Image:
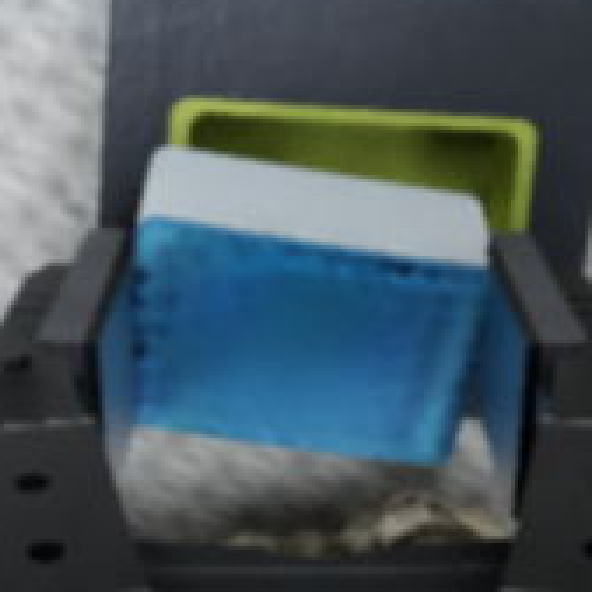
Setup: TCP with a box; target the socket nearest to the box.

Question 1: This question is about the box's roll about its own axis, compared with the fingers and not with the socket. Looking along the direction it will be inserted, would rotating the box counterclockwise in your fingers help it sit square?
Yes
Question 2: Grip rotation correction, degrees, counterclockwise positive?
+10°
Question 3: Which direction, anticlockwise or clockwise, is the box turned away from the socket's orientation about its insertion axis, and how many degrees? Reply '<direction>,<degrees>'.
clockwise,5
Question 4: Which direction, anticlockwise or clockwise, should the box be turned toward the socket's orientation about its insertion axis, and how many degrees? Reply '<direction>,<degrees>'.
anticlockwise,5
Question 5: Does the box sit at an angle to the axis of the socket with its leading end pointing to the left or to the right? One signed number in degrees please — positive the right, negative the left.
8
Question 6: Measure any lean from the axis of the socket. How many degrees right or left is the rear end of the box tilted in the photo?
8° left.
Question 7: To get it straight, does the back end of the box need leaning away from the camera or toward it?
Toward the camera
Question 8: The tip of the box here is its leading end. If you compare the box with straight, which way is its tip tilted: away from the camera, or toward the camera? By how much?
Toward the camera, 8 degrees
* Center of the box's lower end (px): x=303, y=267
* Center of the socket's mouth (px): x=350, y=239
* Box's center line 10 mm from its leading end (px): x=303, y=310
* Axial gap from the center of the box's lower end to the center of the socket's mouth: 7.4 mm
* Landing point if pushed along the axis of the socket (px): x=297, y=246
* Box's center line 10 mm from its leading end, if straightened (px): x=311, y=299
